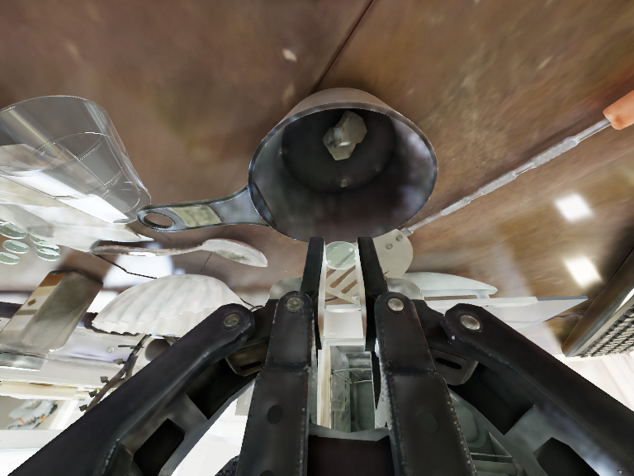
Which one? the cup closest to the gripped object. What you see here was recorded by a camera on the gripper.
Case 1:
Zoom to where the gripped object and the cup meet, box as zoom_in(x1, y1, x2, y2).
zoom_in(200, 30, 590, 420)
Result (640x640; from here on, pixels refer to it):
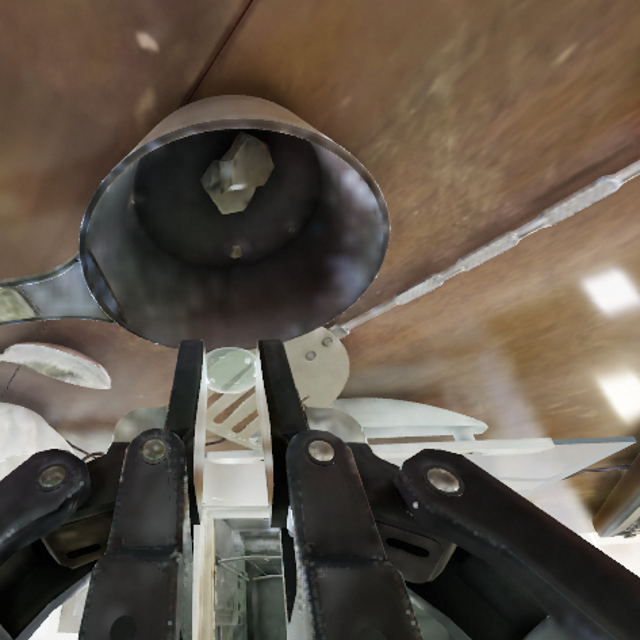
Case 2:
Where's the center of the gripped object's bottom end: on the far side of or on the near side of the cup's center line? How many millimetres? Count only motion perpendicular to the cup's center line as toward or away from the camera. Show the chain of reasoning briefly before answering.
Leading end at [229, 360], cup at [228, 274]
Gap along the axis ≈ 20.5 mm
Pushed straight in, it lands at [228, 309]
Its miss has a component of 35.3 px to the far side
Scale that way ≈ 2.22 px/mm
Offset = 35.3 / 2.22 = 15.9 mm
Answer: 15.9 mm to the far side
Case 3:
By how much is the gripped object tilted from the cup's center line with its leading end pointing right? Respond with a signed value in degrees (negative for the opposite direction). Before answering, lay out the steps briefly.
Leading end at [229, 360]
10 mm back along its center line: [230, 390]
If it were straight, that would be at [229, 390]
The difference has a component of 0.3 px right
At about 3.51 px/mm, that's 0.3 / 3.51 = 0.1 mm
Its tail end leans asin(0.1 / 10) = 1° that way, so its leading end points left
Answer: -1
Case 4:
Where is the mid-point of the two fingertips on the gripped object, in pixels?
[229, 364]
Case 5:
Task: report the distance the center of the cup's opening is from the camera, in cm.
11.4 cm
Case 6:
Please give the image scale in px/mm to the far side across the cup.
2.5
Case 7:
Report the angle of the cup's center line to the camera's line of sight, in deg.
43
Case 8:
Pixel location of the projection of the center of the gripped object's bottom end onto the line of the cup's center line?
[229, 327]
